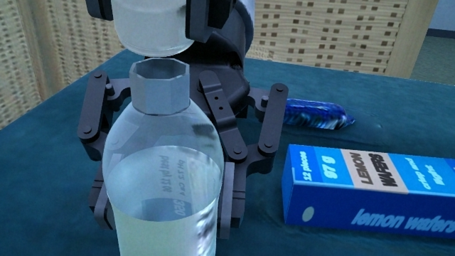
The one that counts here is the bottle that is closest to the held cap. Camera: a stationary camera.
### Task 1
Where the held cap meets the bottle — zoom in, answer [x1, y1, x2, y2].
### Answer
[80, 0, 220, 140]
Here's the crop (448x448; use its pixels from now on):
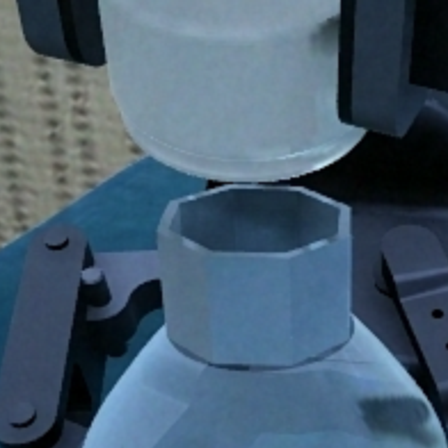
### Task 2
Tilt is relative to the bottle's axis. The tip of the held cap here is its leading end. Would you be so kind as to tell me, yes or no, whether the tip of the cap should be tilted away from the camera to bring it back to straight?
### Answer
No
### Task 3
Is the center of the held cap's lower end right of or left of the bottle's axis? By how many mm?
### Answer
Left, 0.1 mm
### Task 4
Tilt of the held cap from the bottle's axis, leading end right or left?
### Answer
Right
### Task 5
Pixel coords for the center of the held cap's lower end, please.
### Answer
(249, 105)
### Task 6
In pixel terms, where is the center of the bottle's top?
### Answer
(256, 218)
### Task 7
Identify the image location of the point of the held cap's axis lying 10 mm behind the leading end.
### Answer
(243, 31)
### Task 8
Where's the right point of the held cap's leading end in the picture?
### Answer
(372, 102)
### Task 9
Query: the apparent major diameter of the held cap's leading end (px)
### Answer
251 px
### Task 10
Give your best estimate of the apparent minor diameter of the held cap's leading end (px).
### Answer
147 px
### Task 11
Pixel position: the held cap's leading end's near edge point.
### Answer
(255, 184)
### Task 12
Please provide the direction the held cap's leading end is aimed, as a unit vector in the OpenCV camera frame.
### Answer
[-0.09, 0.63, 0.77]
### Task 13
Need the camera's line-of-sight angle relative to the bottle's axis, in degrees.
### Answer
68°
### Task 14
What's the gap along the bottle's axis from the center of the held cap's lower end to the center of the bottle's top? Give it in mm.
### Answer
14.8 mm
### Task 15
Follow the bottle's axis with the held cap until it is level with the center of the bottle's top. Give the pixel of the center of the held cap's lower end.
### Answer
(255, 218)
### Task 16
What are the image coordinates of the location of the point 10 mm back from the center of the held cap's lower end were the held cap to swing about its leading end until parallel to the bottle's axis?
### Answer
(244, 20)
